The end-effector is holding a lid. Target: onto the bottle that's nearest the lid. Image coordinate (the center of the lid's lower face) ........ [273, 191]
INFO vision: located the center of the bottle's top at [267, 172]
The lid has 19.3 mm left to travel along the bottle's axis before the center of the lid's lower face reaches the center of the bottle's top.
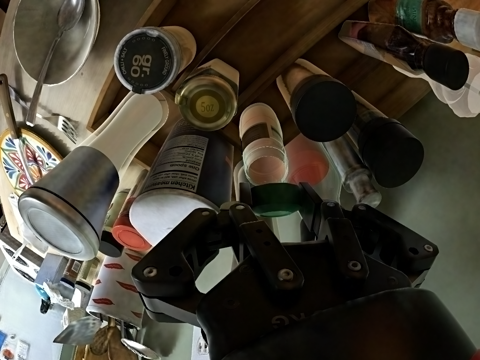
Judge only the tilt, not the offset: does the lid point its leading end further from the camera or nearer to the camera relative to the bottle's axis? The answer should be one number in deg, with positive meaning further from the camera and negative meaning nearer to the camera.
-30

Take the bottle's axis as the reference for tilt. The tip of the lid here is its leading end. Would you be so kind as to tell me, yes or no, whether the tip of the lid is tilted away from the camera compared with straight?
No

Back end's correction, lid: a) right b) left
a

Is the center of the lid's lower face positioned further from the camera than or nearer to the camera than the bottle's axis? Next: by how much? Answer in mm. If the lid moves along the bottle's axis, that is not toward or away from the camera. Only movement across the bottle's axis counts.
Further, 3 mm

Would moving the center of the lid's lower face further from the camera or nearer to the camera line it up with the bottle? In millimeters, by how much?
Nearer, 3 mm

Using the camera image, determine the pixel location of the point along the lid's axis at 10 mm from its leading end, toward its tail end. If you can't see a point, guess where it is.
[274, 204]

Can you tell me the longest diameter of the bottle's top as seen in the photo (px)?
43 px

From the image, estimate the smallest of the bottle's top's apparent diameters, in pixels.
34 px

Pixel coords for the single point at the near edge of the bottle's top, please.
[264, 154]

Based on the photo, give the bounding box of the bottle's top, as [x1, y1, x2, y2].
[245, 154, 288, 188]

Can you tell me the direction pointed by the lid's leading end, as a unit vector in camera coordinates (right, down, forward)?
[-0.03, -0.94, 0.34]

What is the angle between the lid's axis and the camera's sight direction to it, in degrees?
74°

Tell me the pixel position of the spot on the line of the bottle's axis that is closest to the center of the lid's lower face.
[269, 188]

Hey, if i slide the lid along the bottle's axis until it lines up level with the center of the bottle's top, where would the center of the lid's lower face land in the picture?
[270, 175]

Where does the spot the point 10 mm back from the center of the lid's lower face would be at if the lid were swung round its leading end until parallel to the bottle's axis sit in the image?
[275, 201]

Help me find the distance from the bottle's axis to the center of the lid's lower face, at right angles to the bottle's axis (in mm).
4 mm
